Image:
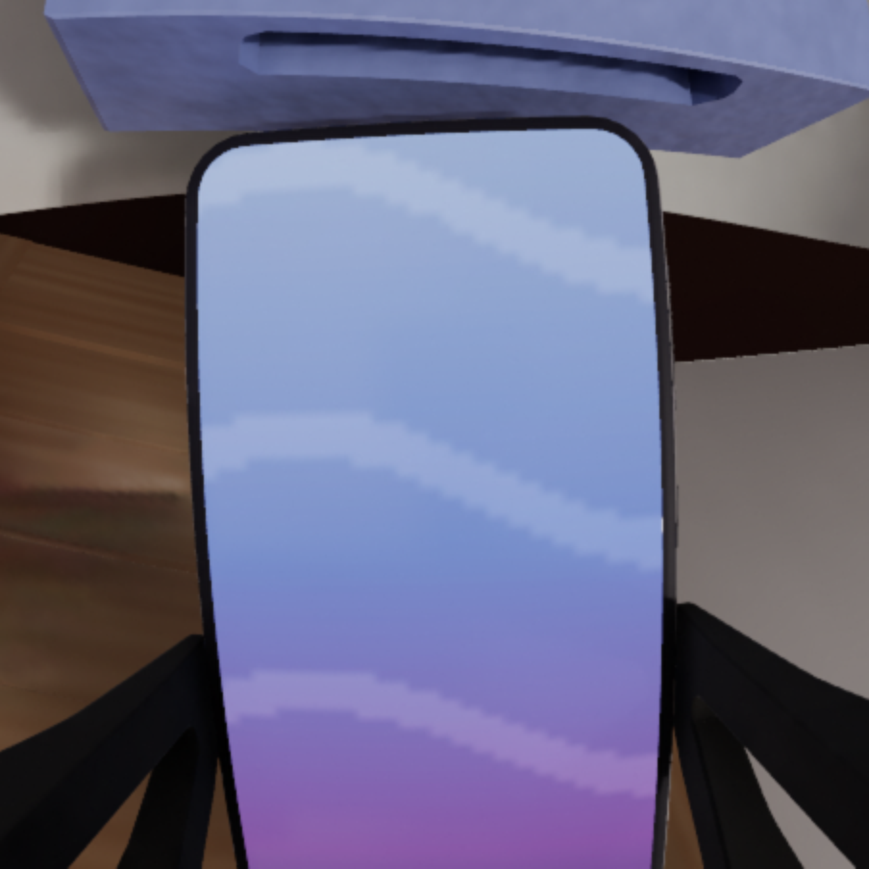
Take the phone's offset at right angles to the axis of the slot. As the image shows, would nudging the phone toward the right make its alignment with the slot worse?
No
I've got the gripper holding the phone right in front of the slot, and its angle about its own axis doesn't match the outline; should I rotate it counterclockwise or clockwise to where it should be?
Rotate it 15° clockwise.
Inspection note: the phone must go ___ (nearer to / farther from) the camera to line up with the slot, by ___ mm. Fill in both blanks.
Nearer to, 7 mm
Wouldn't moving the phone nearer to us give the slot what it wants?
Yes
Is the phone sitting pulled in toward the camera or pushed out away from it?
Pushed out away from the camera, 7 mm.
